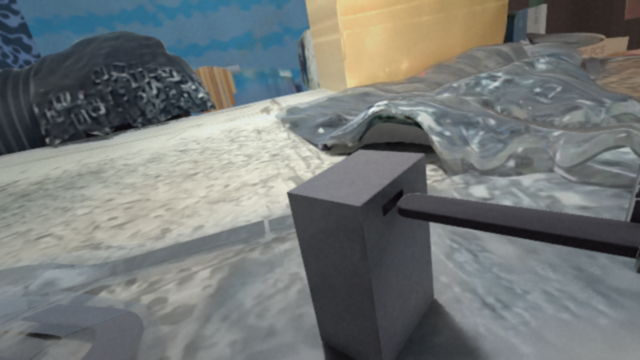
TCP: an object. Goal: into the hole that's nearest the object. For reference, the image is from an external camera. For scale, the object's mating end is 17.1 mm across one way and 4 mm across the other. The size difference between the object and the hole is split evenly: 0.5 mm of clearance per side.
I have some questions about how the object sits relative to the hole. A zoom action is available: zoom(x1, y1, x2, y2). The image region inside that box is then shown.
zoom(360, 80, 570, 290)
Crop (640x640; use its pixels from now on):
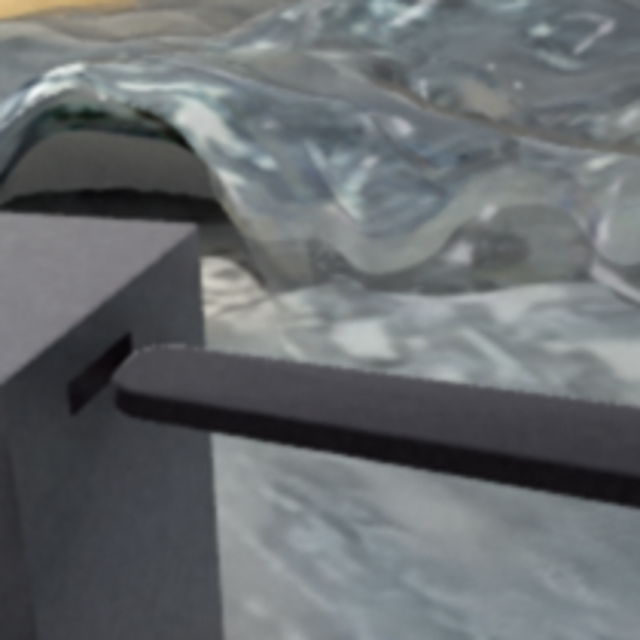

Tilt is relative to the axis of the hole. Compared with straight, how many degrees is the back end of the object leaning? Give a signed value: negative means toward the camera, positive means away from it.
+5°

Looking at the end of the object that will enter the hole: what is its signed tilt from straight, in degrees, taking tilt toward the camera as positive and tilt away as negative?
5°

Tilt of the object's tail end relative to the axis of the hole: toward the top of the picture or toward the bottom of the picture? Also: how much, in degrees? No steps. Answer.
1° up

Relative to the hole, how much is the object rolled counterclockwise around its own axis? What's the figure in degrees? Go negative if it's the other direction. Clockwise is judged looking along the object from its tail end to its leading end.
-4

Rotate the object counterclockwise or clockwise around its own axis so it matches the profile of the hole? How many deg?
4° counterclockwise

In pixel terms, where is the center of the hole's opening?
(101, 372)

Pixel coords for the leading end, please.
(122, 374)

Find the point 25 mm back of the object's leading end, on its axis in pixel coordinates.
(319, 405)

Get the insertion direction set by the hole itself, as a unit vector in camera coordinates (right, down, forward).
[-0.76, -0.11, 0.65]

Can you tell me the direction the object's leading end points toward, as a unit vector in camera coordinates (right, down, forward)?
[-0.81, -0.11, 0.57]

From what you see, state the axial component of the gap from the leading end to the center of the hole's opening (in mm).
3.3

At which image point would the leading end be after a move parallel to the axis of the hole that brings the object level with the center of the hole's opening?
(101, 371)

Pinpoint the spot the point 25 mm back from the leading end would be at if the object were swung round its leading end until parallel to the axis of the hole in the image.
(314, 407)

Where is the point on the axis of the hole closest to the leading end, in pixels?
(123, 376)
